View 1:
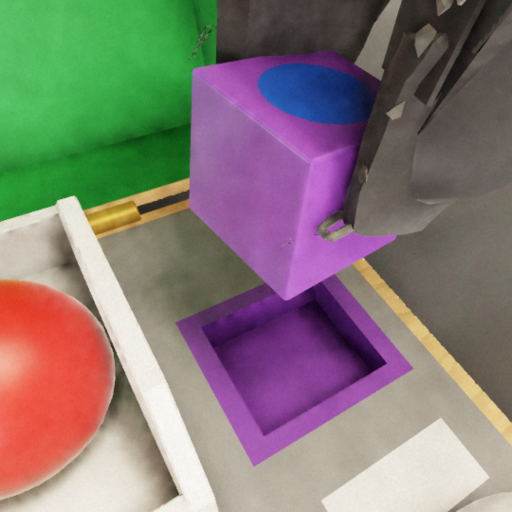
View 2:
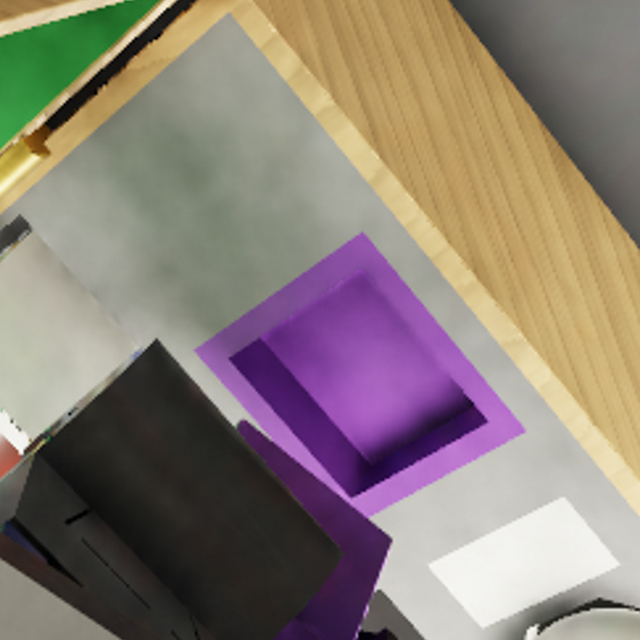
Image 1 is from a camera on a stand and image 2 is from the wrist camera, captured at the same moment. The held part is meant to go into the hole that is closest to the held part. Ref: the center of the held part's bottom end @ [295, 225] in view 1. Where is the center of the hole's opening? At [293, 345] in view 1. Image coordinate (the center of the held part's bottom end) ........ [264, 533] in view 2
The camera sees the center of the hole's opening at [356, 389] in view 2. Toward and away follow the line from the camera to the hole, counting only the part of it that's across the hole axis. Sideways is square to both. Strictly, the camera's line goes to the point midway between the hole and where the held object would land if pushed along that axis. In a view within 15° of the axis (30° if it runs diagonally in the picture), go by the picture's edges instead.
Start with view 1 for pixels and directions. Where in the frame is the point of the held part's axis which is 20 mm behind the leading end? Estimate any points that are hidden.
[316, 106]

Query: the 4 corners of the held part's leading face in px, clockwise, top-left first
[186, 208], [302, 165], [397, 240], [284, 304]

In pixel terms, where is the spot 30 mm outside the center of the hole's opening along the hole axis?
[293, 229]

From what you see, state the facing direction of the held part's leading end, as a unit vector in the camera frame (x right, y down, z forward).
[-0.23, 0.76, 0.60]

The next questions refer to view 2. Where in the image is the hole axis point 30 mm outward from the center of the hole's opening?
[265, 528]

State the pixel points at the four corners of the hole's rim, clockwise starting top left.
[227, 355], [363, 267], [490, 425], [350, 500]

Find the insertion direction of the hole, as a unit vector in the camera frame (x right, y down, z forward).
[0.36, -0.60, 0.71]

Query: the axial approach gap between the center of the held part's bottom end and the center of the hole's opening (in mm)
31 mm

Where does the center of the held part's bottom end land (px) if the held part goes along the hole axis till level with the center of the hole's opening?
[358, 390]

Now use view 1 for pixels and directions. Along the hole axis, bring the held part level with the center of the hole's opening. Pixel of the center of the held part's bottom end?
[295, 345]

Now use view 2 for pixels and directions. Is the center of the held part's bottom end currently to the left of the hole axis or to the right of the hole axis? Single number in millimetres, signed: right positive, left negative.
0

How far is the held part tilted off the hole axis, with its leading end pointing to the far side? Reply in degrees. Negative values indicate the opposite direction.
7.2

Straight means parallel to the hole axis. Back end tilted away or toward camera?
toward

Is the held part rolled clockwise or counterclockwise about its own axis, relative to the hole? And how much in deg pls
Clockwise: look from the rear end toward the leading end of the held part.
counterclockwise, 11.4°

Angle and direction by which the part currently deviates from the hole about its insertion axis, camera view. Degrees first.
11.4° counterclockwise

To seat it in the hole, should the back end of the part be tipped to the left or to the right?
left

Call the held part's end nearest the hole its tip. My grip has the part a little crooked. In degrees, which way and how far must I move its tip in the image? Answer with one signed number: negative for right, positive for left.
-4.1°

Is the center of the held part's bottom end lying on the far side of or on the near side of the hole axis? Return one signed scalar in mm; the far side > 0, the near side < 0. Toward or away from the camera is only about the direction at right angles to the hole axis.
0

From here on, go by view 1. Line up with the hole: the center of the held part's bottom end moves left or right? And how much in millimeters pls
0 mm
